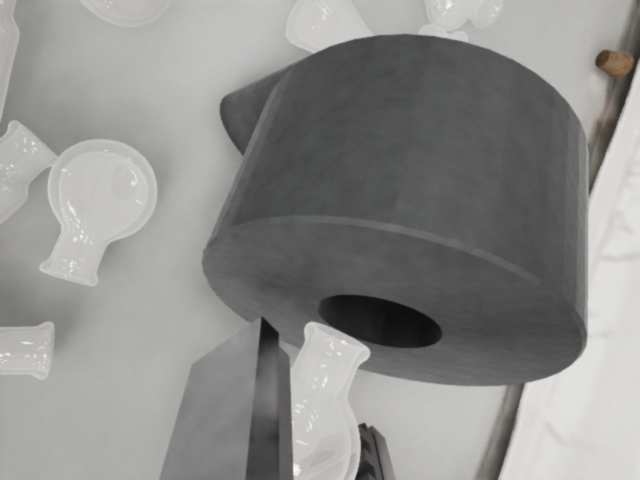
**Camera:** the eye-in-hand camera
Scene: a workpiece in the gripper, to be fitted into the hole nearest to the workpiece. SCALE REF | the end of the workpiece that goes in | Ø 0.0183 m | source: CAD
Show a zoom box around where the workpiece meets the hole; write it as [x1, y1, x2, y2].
[130, 160, 450, 480]
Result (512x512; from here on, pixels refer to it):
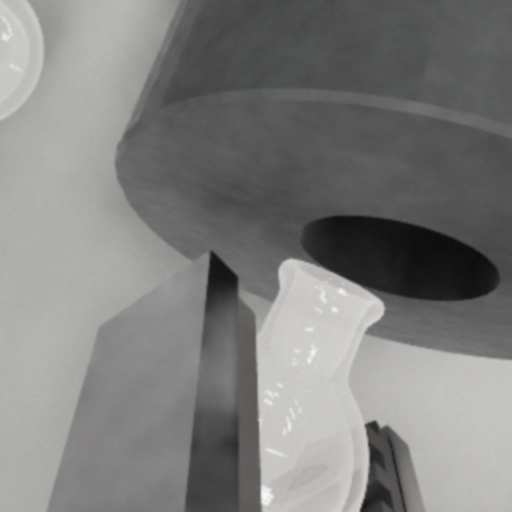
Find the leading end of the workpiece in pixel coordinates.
(335, 280)
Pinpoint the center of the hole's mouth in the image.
(396, 261)
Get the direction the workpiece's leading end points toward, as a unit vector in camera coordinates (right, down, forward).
[0.41, -0.87, 0.27]
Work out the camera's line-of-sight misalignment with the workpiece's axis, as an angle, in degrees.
83
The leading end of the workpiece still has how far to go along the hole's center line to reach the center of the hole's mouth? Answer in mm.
5.6 mm
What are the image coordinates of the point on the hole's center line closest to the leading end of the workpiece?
(385, 316)
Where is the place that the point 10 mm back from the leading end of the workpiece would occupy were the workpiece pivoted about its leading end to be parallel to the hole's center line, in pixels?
(307, 392)
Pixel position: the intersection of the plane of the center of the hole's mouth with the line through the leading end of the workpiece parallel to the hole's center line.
(349, 223)
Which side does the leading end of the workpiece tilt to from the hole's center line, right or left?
Right
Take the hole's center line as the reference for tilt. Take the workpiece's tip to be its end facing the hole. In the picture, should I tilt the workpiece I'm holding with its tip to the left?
Yes
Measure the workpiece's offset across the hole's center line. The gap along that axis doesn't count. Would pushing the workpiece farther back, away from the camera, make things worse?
No
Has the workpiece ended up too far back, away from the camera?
No
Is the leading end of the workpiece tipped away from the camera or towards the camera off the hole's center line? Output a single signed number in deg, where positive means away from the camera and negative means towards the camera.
-11
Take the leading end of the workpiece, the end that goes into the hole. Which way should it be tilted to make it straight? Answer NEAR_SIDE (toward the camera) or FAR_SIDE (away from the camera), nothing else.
FAR_SIDE
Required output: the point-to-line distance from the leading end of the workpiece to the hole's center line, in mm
8.5
